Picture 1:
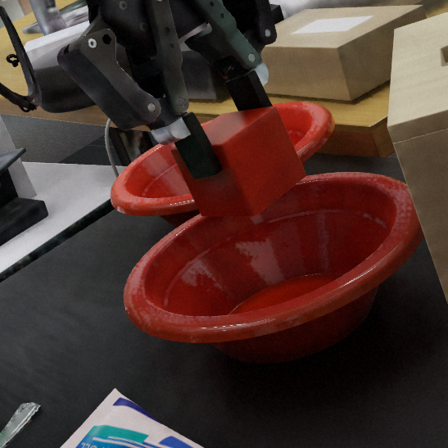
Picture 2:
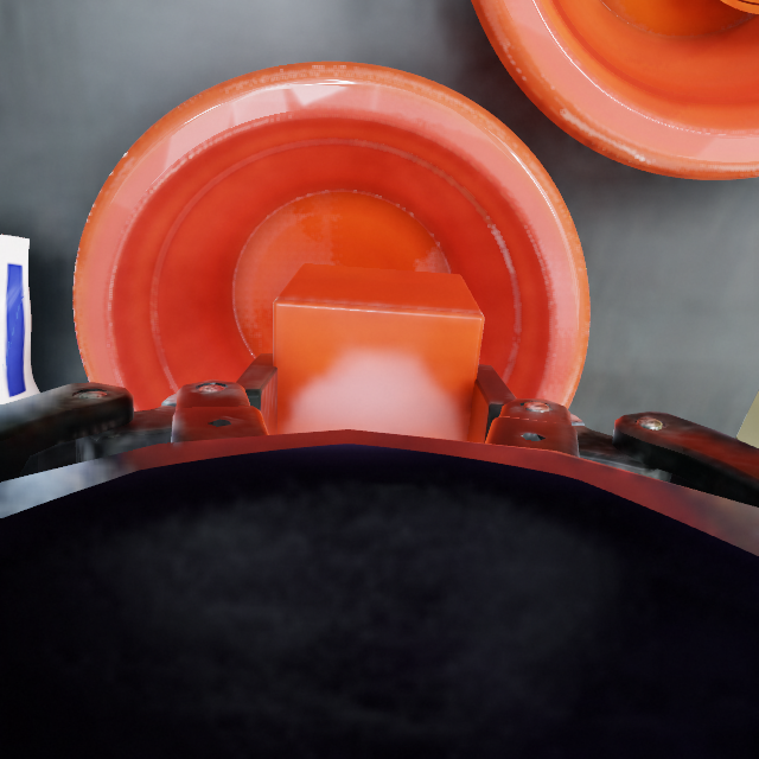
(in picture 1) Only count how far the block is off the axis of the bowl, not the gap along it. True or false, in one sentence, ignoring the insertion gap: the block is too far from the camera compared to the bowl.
True, it is too far from the camera.
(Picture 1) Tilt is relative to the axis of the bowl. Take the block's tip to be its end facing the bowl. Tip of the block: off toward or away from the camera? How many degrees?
Toward, 2.7°
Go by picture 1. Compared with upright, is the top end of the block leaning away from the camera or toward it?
away
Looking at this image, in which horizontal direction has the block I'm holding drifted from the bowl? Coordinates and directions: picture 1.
To the right.
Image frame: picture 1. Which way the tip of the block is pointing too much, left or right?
It points too much to the right.
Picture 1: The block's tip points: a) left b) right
b
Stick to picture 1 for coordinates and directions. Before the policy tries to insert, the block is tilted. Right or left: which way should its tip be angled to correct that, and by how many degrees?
Left, 2.9 degrees
